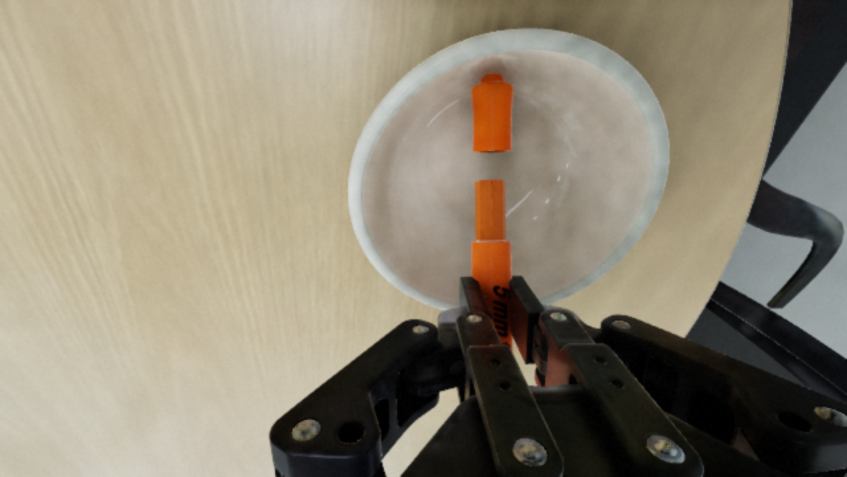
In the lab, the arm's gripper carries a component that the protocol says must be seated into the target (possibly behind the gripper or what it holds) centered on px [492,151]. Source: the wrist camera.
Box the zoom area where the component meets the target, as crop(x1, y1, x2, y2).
crop(420, 140, 570, 290)
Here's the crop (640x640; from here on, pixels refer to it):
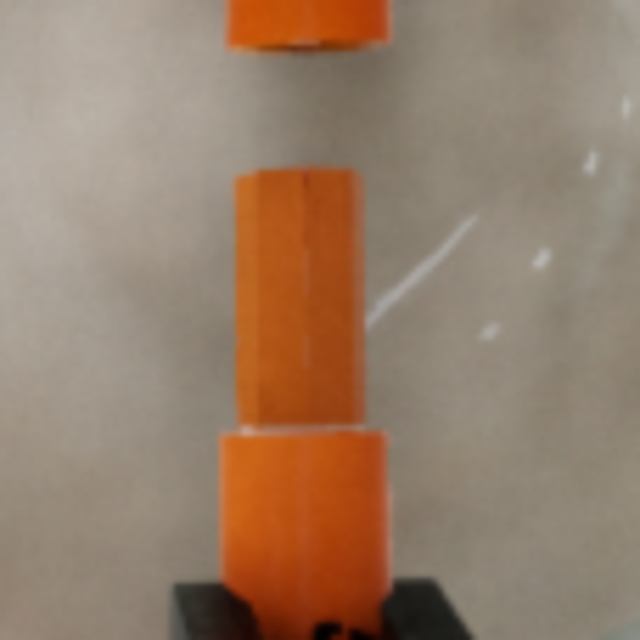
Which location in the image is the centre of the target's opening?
(307, 47)
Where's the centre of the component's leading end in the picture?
(298, 176)
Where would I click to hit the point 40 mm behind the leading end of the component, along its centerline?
(304, 555)
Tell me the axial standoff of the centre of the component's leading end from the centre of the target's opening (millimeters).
13.5 mm
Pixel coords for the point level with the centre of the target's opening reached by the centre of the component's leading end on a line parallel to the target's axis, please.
(298, 44)
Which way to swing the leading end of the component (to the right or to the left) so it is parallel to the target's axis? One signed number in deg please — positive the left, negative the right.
-1
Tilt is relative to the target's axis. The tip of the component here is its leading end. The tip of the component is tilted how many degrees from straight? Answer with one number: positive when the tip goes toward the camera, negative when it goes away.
-8°
